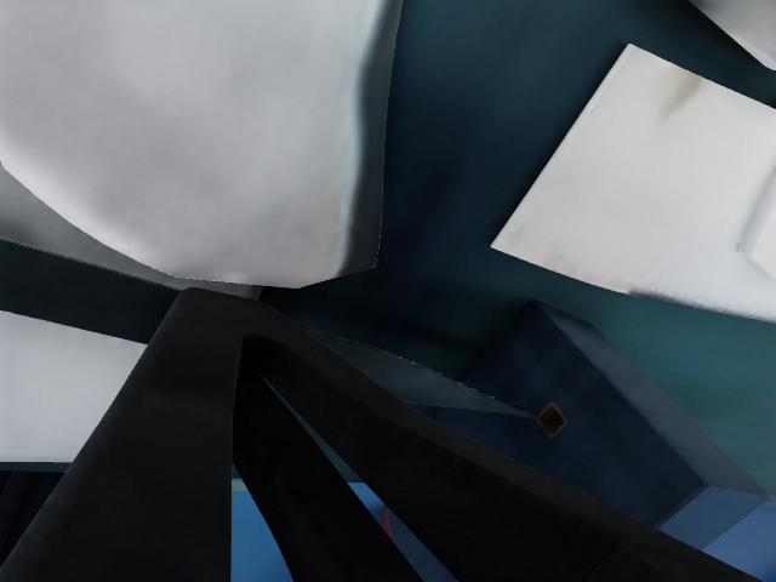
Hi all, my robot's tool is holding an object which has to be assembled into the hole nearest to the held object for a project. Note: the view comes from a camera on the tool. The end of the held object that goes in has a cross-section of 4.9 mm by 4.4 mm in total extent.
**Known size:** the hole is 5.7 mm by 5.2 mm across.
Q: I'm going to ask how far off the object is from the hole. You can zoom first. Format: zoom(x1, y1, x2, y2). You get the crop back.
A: zoom(410, 350, 580, 520)
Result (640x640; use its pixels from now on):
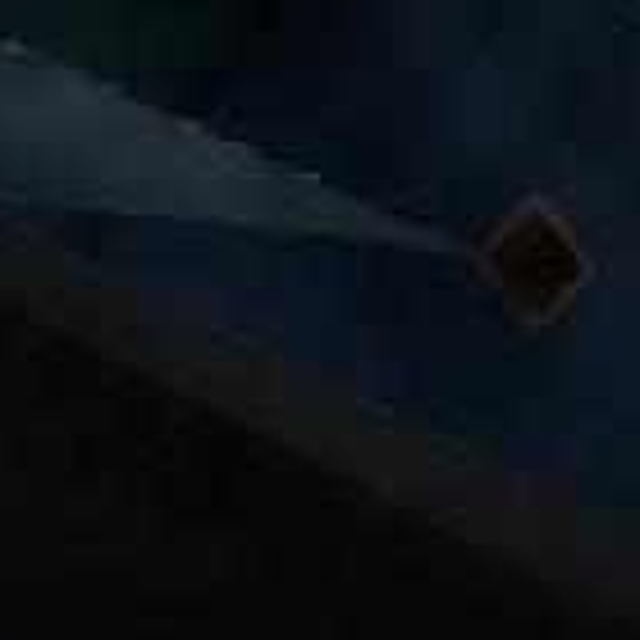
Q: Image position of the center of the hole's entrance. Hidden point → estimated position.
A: (533, 261)
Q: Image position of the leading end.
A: (457, 240)
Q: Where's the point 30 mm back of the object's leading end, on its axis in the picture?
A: (111, 146)
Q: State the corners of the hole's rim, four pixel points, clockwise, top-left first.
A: (534, 201), (585, 268), (532, 323), (485, 255)
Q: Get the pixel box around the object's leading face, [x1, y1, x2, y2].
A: [428, 218, 487, 263]
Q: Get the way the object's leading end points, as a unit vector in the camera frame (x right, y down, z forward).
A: [0.82, 0.31, 0.48]
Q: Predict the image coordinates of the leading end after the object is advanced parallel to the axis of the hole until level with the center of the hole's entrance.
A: (478, 245)
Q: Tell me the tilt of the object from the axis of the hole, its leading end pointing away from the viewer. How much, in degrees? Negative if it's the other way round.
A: 0
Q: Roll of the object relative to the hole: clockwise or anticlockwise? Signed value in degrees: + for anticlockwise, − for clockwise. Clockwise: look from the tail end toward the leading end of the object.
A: 26
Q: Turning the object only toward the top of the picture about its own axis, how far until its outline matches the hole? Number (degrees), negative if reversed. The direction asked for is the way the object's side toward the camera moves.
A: -26
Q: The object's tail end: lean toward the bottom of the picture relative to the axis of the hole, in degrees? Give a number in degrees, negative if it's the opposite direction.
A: -1
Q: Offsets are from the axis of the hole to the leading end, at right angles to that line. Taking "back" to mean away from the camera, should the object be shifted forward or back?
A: forward
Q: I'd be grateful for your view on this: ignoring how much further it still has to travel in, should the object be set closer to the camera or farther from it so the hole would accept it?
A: closer
